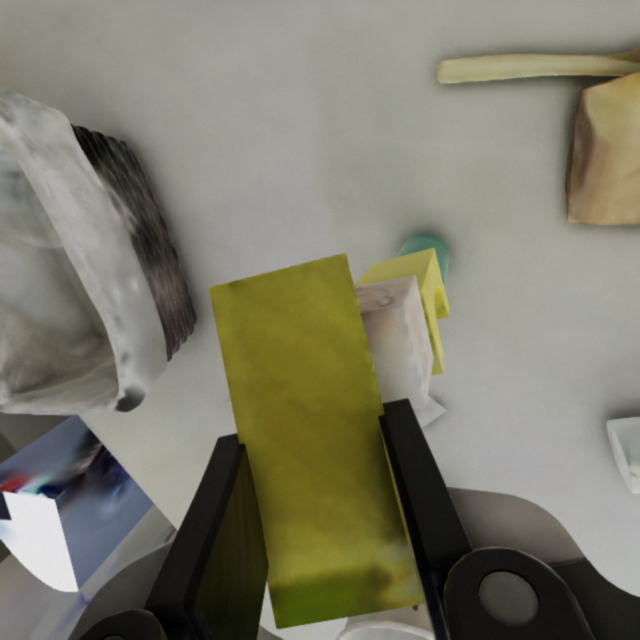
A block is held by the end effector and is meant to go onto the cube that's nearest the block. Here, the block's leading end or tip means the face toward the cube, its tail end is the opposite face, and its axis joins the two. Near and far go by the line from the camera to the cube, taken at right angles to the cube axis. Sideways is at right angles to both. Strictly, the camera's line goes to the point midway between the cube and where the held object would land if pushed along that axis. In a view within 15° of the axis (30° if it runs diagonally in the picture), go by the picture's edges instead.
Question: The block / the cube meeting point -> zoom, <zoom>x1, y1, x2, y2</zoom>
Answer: <zoom>210, 240, 570, 600</zoom>
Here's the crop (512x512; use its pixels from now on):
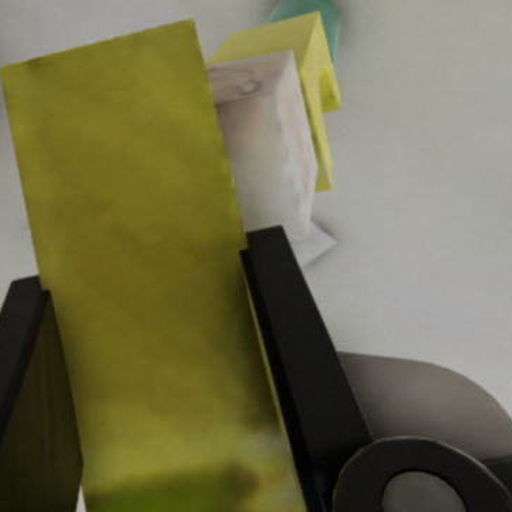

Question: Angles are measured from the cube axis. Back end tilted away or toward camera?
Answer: toward

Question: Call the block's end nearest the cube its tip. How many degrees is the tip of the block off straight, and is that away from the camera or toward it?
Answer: 11.3°, away from the camera
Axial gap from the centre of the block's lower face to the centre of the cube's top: 16 mm
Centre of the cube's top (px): [213, 178]

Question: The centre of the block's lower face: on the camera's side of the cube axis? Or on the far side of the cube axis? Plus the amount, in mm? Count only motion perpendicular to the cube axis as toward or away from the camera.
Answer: 3 mm to the far side

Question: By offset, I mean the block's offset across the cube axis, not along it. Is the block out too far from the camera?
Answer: Yes
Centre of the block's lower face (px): [147, 220]

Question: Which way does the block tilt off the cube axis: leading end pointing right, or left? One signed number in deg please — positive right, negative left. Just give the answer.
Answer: -15.3

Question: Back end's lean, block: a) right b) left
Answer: a
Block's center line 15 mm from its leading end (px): [145, 277]
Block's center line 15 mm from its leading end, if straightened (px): [110, 279]

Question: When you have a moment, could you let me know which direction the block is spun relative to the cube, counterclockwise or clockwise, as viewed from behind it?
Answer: Clockwise

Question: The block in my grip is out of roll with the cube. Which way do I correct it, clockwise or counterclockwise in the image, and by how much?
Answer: Counterclockwise, by 2.5°.
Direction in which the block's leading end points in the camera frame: [0.00, -0.33, 0.94]

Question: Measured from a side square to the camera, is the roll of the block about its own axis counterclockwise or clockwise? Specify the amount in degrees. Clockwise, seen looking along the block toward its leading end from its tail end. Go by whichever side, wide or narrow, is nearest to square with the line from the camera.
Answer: 16.5° counterclockwise
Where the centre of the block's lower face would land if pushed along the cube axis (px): [176, 173]
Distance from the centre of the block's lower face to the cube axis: 7 mm
